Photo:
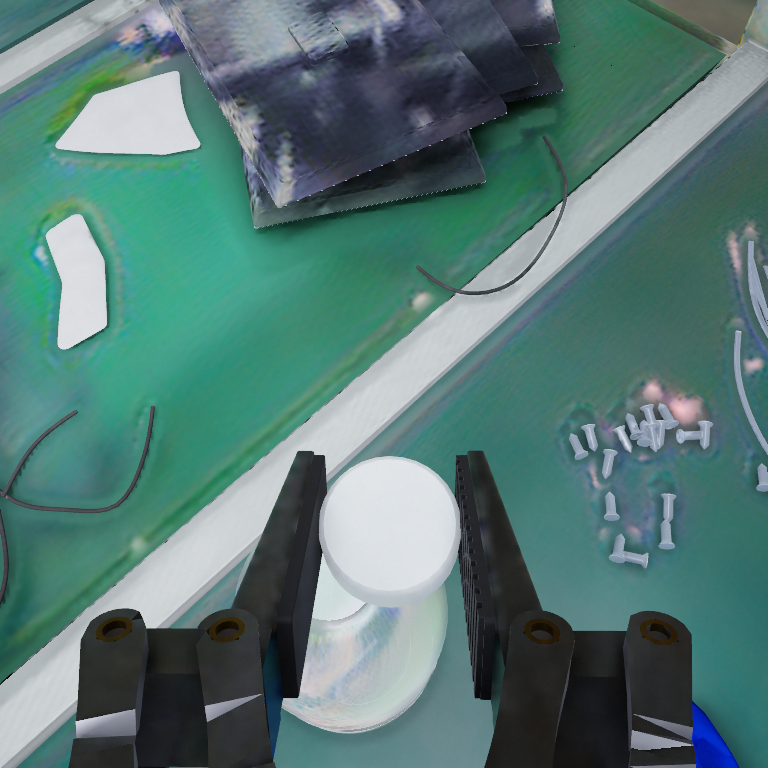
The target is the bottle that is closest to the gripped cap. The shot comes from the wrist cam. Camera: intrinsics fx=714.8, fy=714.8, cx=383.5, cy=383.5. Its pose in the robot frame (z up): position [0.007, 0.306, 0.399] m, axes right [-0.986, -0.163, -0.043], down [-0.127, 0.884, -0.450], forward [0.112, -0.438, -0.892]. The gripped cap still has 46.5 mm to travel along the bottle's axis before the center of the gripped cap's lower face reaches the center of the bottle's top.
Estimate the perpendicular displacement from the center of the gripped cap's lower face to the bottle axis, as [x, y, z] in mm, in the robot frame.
[20.9, 2.5, 0.0]

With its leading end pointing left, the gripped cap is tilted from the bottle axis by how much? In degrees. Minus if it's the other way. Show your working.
Leading end at [390, 537]
10 mm back along its center line: [390, 529]
If it were straight, that would be at [389, 527]
The difference has a component of 0.8 px right
At about 3.98 px/mm, that's 0.8 / 3.98 = 0.2 mm
Its top leans asin(0.2 / 10) = 1° that way, so its leading end points left
Final answer: 1

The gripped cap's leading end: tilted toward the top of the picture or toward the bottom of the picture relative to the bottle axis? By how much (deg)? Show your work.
Leading end at [390, 537]
10 mm back along its center line: [390, 529]
If it were straight, that would be at [389, 527]
The difference has a component of 1.9 px toward the bottom of the picture
At about 3.92 px/mm, that's 1.9 / 3.92 = 0.5 mm
Its top leans asin(0.5 / 10) = 3° that way, so its leading end points toward the top of the picture
Final answer: 3 degrees up

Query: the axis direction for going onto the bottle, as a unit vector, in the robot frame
[0.00, 0.00, -1.00]

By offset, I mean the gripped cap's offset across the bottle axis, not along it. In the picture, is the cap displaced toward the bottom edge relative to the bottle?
Yes

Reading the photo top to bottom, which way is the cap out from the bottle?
Toward the bottom

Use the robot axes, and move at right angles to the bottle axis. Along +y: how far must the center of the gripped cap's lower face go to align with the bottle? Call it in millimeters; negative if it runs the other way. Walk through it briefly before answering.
Move right ≈ -21.0 mm, along [-0.99, -0.16, 0.00]
Move toward the bottom of the picture ≈ -1.0 mm, along [-0.16, 0.99, 0.00]
y: -21.0 × -0.16 + -1.0 × 0.99 = 2.4 mm
Final answer: 2.4
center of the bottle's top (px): [330, 572]
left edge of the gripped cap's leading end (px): [322, 537]
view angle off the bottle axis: 14 degrees
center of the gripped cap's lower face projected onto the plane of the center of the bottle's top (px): [395, 574]
